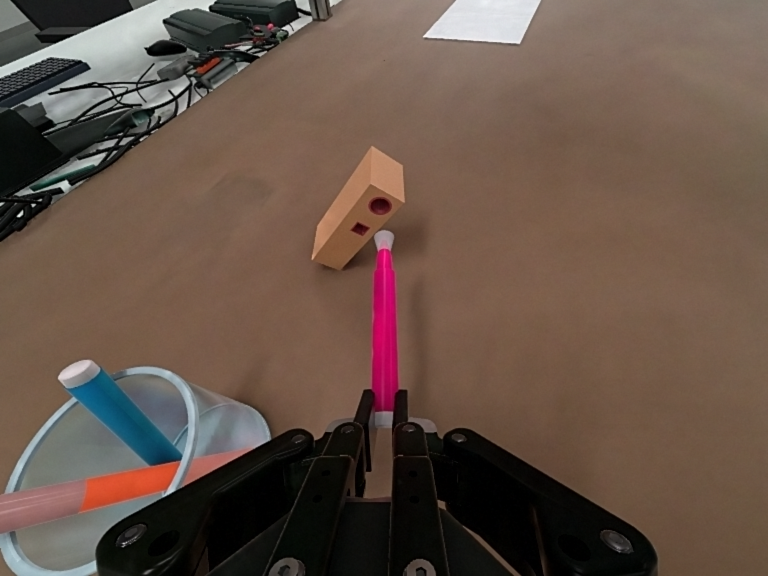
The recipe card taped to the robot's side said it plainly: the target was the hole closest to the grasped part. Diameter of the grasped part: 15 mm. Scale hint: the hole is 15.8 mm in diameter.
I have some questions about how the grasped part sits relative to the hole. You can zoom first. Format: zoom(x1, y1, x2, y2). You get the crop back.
zoom(320, 180, 440, 300)
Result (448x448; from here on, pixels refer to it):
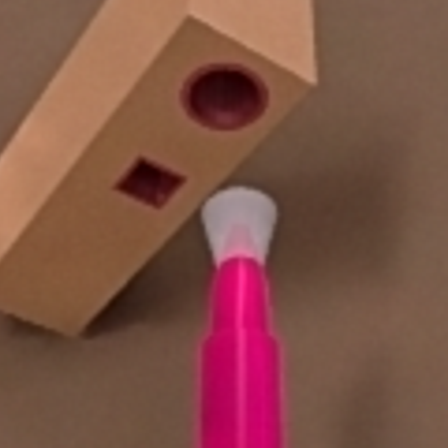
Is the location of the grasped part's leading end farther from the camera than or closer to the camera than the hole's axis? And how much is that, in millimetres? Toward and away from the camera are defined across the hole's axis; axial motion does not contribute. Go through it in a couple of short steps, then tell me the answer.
Leading end at (239, 206), hole at (224, 97)
Gap along the axis ≈ 33.5 mm
Pushed straight in, it lands at (239, 92)
Its miss has a component of 5.9 px closer to the camera
Scale that way ≈ 3.55 px/mm
Offset = 5.9 / 3.55 = 1.7 mm
So: closer, 1.7 mm
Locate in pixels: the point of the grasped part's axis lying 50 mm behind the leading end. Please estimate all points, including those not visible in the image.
(240, 420)
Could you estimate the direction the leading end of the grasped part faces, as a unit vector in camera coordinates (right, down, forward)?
[0.00, -0.85, 0.52]
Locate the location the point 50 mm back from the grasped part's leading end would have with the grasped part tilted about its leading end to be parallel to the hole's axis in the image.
(240, 419)
